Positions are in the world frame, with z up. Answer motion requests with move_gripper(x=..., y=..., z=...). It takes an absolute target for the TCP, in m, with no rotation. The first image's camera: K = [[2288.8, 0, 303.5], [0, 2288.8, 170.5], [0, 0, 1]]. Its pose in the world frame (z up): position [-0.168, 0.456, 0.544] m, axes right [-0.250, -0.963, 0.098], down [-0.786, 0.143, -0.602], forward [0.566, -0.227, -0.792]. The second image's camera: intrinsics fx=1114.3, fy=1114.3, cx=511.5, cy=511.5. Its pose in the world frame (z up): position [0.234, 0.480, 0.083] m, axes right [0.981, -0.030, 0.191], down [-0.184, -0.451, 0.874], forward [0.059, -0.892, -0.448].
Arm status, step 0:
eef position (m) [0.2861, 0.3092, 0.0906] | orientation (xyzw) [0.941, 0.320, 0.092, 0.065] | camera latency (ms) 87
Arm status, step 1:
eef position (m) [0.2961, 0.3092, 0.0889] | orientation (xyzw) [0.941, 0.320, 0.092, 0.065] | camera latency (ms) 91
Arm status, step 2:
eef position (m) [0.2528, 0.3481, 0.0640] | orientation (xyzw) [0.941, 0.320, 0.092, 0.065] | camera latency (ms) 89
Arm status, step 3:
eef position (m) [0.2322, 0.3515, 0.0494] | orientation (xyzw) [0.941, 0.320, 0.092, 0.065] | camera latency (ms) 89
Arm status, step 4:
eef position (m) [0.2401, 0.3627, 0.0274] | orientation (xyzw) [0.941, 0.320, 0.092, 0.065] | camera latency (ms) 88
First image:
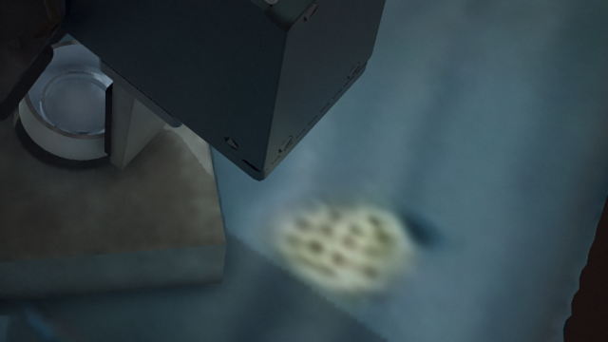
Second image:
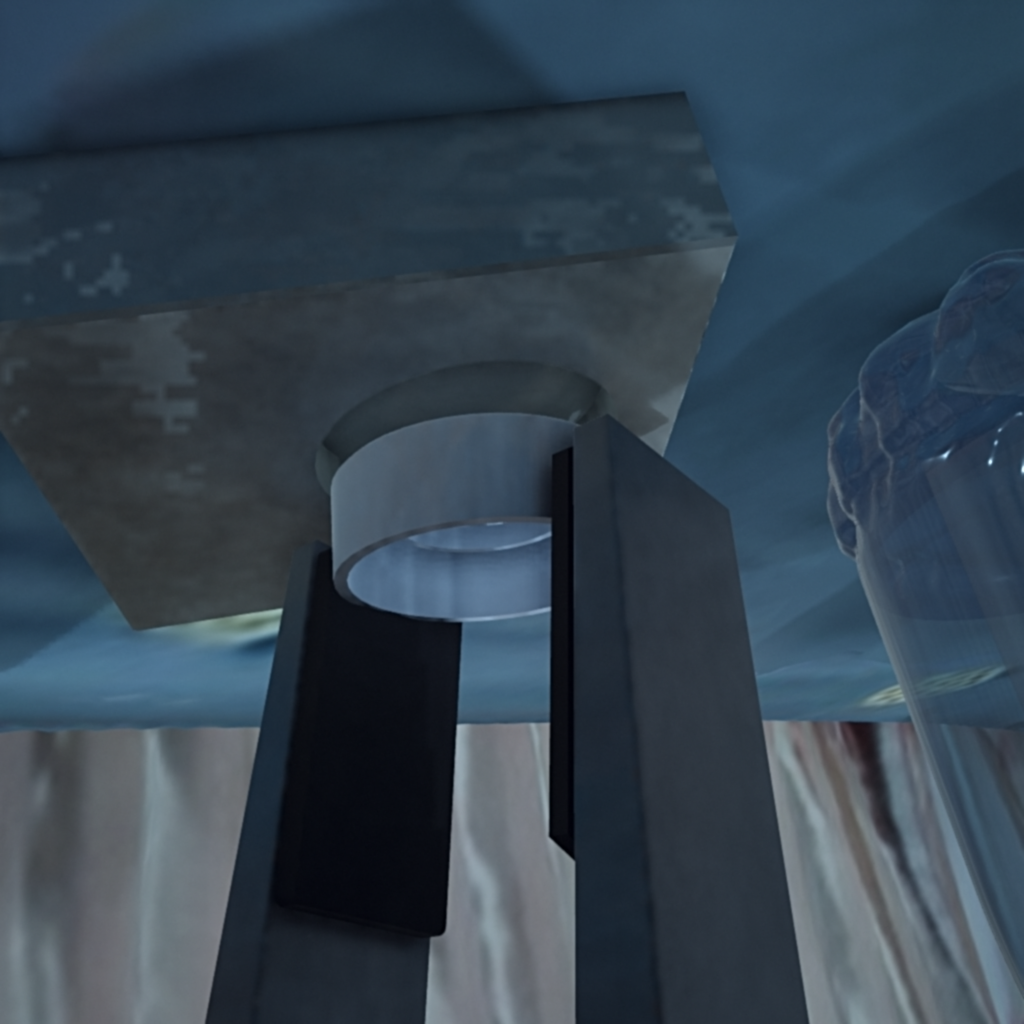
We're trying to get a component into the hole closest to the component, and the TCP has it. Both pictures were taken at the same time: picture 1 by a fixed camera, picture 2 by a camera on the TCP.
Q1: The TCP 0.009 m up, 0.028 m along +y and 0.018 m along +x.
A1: move_gripper(x=0.2581, y=0.3907, z=0.0364)

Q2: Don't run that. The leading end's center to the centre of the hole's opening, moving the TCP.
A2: move_gripper(x=0.2395, y=0.3633, z=0.0240)

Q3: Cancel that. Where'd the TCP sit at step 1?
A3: [0.2961, 0.3092, 0.0889]

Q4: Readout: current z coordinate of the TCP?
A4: 0.0274
